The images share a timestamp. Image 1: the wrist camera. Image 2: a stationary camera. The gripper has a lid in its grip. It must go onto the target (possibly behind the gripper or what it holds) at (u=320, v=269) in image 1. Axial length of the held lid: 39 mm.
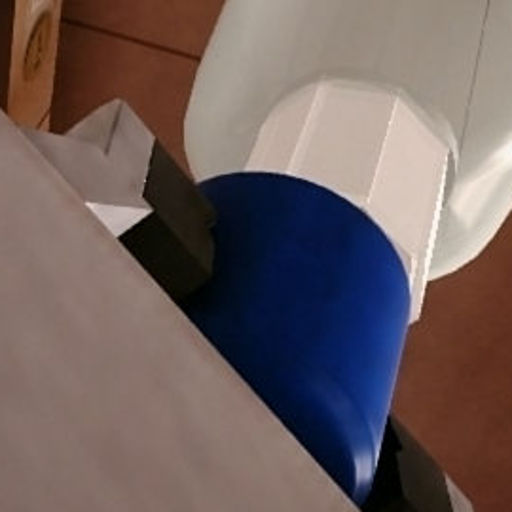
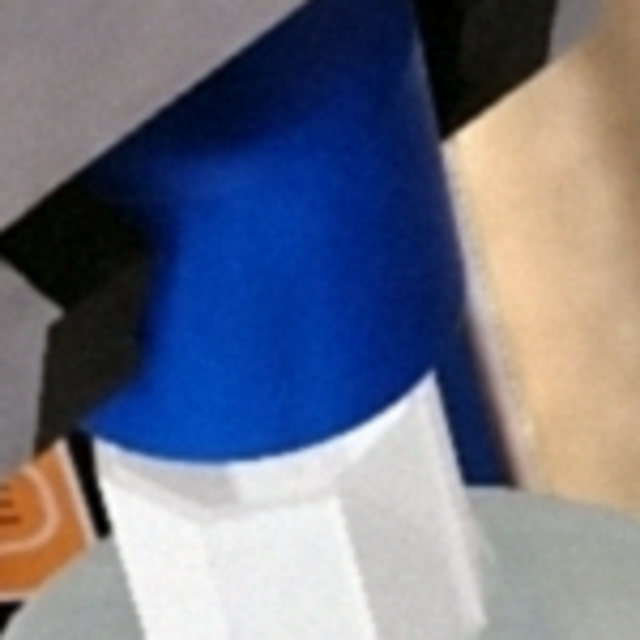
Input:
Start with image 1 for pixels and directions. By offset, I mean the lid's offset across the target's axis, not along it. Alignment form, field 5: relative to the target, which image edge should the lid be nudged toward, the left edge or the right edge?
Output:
Right edge
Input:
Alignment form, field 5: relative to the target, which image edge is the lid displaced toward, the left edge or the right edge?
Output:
Left edge
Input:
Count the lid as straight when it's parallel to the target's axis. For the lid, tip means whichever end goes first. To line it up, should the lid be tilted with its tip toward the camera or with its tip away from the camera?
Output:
Tilt it 2° with its tip toward the camera.
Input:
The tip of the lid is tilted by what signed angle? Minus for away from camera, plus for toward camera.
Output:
-2°
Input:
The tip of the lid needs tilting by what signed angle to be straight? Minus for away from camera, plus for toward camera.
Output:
+2°
